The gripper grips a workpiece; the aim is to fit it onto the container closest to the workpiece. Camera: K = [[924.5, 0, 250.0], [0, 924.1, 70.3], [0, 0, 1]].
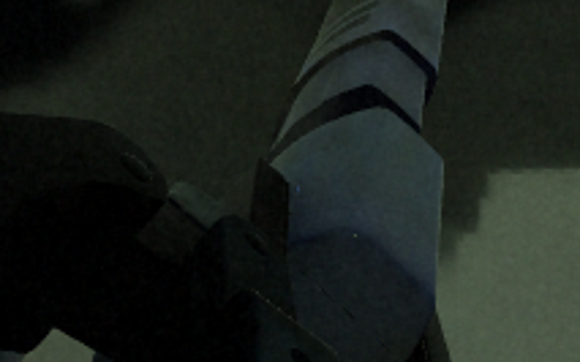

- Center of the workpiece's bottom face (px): (335, 202)
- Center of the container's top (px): (335, 160)
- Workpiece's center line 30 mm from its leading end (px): (309, 291)
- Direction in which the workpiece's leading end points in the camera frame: [0.23, -0.37, 0.90]
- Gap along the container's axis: 24.7 mm
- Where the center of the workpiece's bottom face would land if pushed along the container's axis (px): (352, 144)

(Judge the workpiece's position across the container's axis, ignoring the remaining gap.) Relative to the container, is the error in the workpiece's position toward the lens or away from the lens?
Toward the lens

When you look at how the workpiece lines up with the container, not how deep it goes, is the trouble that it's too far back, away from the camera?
No

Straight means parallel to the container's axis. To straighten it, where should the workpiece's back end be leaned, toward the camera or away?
It should be leaned away from the camera.

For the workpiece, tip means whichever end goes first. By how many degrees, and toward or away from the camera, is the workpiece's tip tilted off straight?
2 degrees, away from the camera.
